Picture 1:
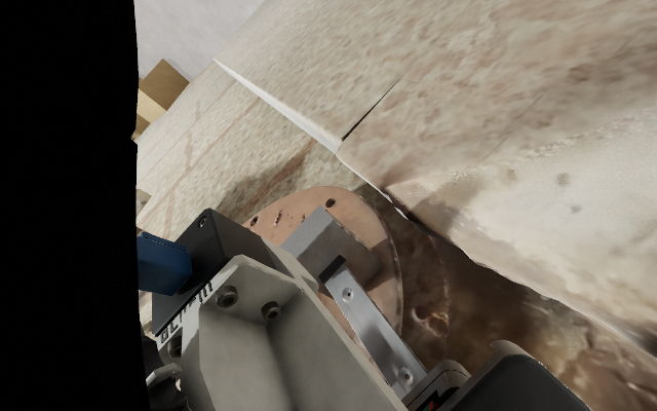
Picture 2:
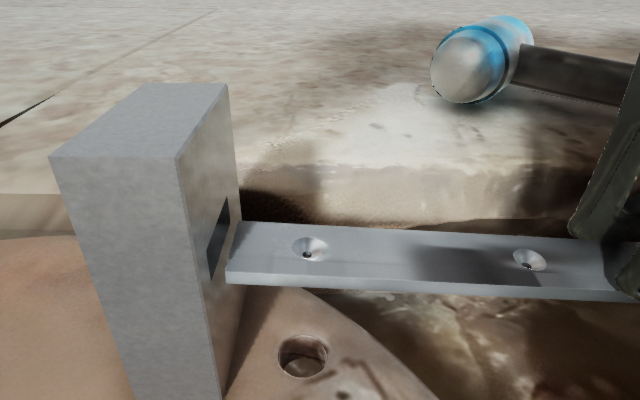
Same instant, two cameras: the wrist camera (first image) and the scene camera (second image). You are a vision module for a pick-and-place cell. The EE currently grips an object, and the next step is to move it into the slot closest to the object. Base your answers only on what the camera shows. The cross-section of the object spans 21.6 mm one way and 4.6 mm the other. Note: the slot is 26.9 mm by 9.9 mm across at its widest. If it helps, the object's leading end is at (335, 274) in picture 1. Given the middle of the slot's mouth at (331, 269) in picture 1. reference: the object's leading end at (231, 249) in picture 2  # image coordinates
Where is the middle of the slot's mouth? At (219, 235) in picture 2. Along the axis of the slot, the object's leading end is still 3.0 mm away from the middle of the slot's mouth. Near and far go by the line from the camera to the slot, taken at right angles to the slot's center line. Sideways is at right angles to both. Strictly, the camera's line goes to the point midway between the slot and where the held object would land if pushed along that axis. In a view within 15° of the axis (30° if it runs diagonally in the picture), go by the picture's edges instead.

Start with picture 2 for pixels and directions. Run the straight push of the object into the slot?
Not yet. Tilt the object's rear end 3° toward the top of the picture and 2° to the near side, pivoting on its leading end. Roll it 4° clockwise, as seen from its rear end. Move the object 4.1 mm toward the top of the picture and 2.0 mm to the near side. Then slide it straight in.
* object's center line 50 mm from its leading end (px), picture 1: (371, 326)
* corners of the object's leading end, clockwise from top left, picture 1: (342, 263), (346, 265), (327, 285), (324, 284)
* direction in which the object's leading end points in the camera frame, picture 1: [-0.45, -0.48, 0.75]
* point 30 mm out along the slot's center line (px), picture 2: (328, 235)
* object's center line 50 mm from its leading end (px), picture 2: (409, 259)
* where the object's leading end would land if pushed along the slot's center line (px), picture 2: (220, 249)
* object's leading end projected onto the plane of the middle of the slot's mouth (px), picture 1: (333, 272)
